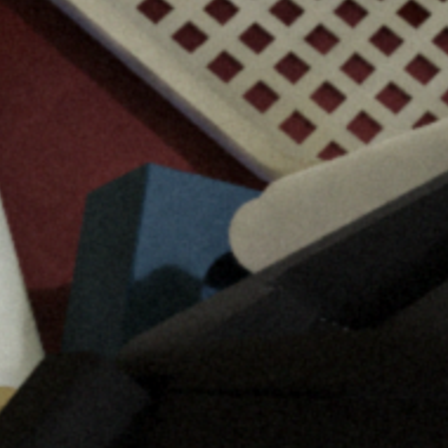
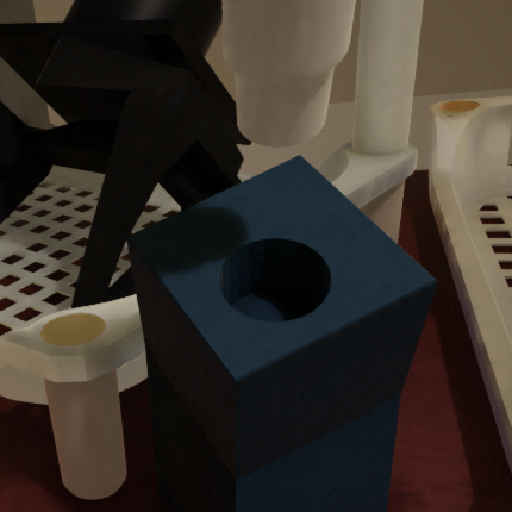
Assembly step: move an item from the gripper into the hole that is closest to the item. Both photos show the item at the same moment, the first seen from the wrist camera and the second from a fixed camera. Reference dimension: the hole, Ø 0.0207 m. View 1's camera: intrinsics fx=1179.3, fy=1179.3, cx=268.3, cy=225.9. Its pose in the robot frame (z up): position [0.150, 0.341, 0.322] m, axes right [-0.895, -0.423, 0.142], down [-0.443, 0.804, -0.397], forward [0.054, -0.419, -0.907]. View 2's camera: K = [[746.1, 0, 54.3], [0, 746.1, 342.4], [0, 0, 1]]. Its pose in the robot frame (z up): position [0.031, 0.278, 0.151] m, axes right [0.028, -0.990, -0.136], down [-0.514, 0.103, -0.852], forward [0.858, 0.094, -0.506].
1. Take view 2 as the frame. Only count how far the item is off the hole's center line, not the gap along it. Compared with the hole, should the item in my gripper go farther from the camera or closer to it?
It should go closer to the camera.
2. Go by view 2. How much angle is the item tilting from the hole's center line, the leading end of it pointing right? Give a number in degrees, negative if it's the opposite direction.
0
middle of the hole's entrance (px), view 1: (245, 296)
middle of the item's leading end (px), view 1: (263, 236)
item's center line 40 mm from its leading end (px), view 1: (376, 206)
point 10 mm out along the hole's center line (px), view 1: (266, 292)
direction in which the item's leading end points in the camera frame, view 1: [-0.47, 0.13, 0.87]
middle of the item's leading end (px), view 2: (280, 118)
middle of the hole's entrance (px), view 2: (274, 278)
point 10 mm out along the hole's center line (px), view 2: (276, 243)
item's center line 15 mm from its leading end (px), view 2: (285, 41)
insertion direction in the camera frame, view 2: [0.20, 0.57, 0.79]
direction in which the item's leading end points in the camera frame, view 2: [0.20, 0.56, 0.80]
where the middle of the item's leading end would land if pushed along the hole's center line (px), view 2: (274, 229)
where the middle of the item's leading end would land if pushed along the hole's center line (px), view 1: (205, 254)
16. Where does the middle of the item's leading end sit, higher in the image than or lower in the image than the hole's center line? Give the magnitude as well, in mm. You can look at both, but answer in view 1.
higher, 11.0 mm
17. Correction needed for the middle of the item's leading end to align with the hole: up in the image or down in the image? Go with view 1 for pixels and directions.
down
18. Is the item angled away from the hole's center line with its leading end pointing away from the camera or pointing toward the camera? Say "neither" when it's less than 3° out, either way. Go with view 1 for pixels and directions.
neither
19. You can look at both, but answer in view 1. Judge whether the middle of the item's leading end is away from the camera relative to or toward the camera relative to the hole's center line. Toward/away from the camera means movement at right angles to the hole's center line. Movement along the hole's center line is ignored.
toward
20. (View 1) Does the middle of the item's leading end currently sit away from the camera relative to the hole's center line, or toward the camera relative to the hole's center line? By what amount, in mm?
toward, 6.9 mm
